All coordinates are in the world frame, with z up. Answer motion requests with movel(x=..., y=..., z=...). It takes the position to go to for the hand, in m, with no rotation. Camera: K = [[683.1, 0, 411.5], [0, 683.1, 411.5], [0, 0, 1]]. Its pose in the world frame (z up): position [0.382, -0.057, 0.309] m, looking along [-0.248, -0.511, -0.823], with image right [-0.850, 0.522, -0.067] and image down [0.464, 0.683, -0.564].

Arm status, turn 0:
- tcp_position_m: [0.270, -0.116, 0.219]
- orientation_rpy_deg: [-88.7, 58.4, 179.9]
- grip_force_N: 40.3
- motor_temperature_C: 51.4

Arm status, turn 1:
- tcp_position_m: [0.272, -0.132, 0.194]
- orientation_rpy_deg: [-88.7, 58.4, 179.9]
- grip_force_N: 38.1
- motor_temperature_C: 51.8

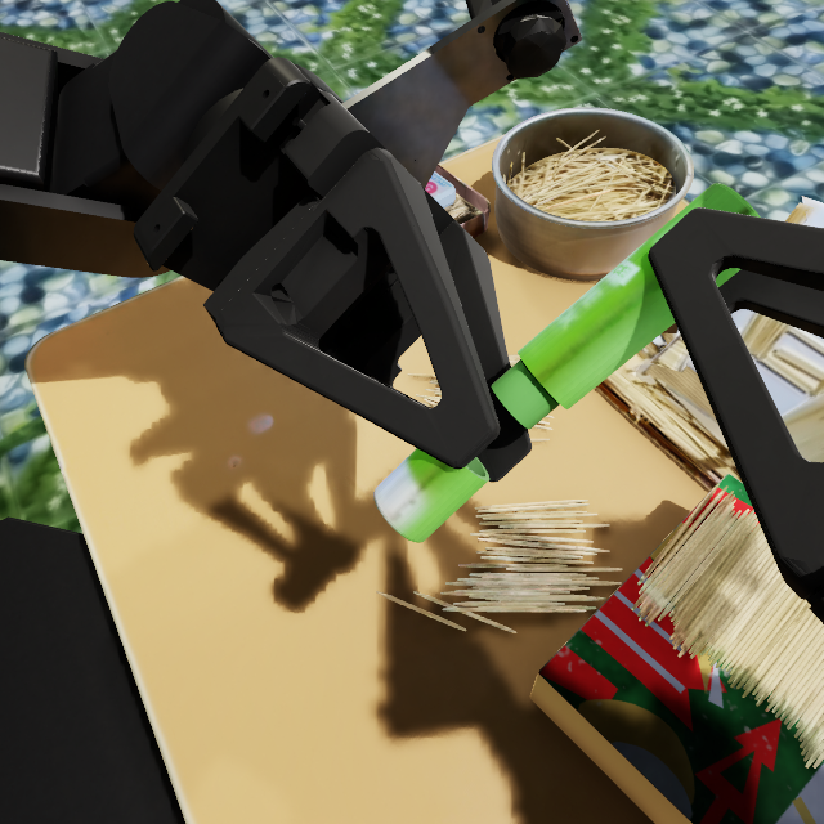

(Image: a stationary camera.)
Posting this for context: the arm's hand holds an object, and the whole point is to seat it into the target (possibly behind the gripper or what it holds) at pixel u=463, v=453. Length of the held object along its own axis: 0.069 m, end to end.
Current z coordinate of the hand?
0.194 m
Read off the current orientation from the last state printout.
[-88.7, 58.4, 179.9]
